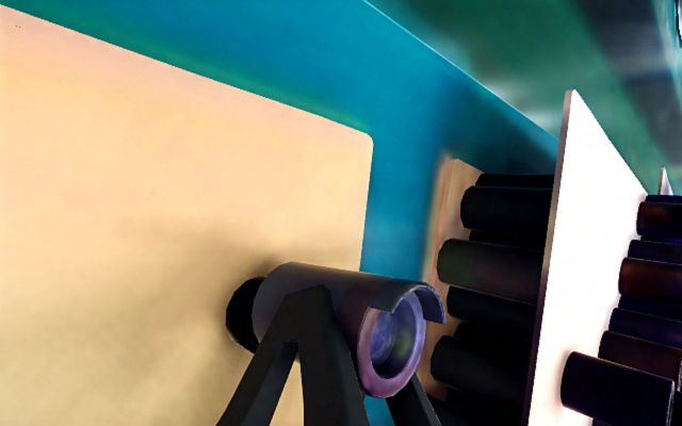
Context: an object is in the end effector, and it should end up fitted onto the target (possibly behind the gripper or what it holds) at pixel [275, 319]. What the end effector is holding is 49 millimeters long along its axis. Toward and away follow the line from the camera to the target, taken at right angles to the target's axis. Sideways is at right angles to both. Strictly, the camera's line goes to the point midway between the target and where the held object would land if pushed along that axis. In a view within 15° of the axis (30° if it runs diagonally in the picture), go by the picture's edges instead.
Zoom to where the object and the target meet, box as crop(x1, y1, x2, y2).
crop(190, 166, 450, 426)
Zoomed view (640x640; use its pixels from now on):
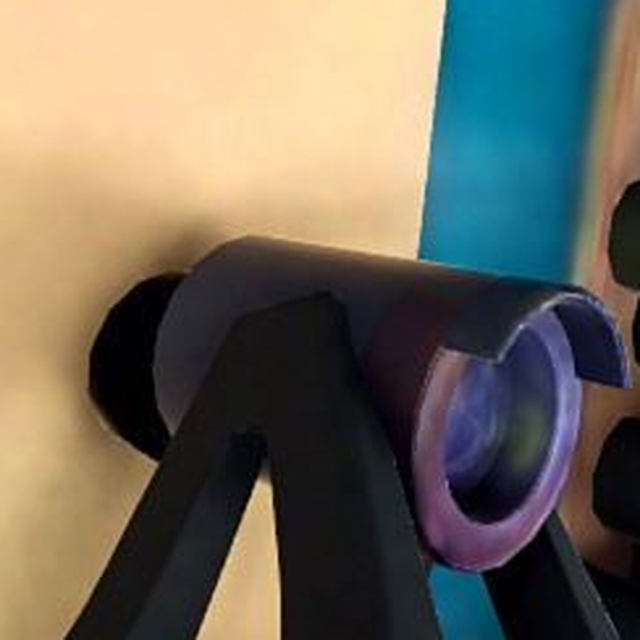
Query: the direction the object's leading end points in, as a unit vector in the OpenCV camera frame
[-0.73, -0.02, 0.69]
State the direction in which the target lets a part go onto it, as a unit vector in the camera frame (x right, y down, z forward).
[-0.71, -0.08, 0.70]
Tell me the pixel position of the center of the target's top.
(211, 378)
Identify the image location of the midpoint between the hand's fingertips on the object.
(369, 339)
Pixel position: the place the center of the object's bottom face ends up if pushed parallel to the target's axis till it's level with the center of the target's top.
(238, 343)
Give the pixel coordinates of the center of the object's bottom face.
(245, 346)
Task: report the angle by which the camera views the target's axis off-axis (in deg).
41
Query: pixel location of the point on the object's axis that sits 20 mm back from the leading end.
(350, 377)
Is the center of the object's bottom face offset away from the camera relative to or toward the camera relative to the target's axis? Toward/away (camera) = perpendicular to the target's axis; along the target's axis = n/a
Away
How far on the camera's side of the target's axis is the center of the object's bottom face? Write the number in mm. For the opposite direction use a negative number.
-1.8
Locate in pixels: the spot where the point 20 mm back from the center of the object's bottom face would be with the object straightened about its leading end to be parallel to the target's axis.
(347, 388)
